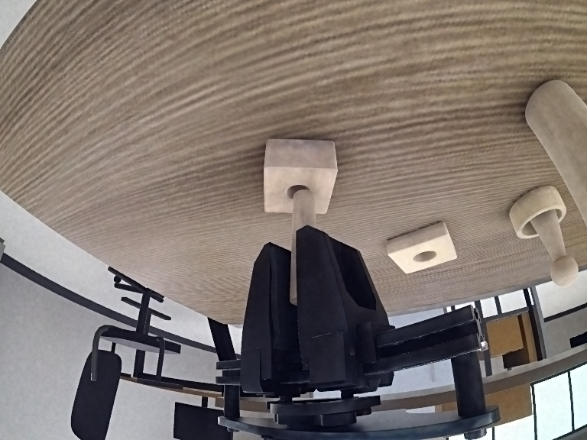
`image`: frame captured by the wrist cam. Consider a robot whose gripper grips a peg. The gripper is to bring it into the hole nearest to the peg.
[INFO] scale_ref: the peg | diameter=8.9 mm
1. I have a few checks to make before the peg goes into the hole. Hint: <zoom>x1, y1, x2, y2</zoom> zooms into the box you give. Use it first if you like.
<zoom>250, 140, 350, 240</zoom>
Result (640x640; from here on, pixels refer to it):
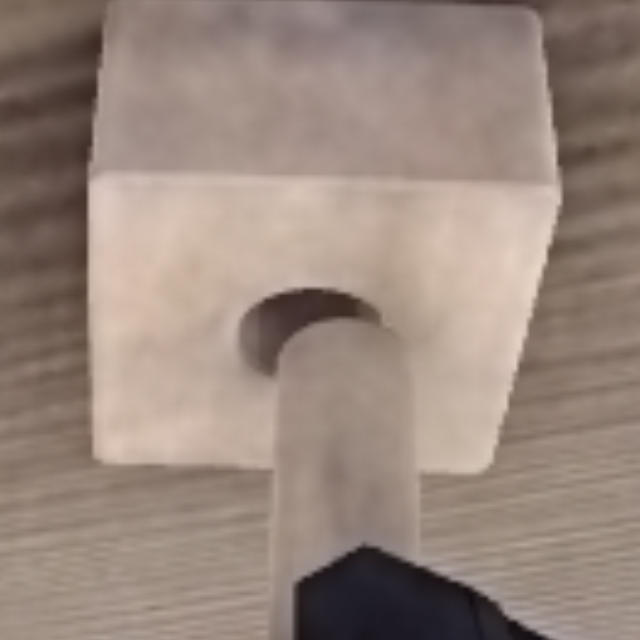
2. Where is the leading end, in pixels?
(345,359)
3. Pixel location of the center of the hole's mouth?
(312,341)
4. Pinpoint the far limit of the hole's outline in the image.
(313,386)
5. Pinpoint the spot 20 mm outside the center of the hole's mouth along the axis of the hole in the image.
(313,605)
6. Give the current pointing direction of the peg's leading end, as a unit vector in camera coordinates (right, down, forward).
[0.03, -0.79, 0.61]
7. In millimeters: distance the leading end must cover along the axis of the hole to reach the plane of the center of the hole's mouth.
2 mm
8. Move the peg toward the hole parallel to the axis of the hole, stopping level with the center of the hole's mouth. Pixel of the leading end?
(345,340)
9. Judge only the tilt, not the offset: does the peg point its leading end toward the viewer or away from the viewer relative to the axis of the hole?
away
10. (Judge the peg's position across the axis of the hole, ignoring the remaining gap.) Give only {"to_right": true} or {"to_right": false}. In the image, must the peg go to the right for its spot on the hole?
{"to_right": false}
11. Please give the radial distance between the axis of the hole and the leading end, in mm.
2 mm
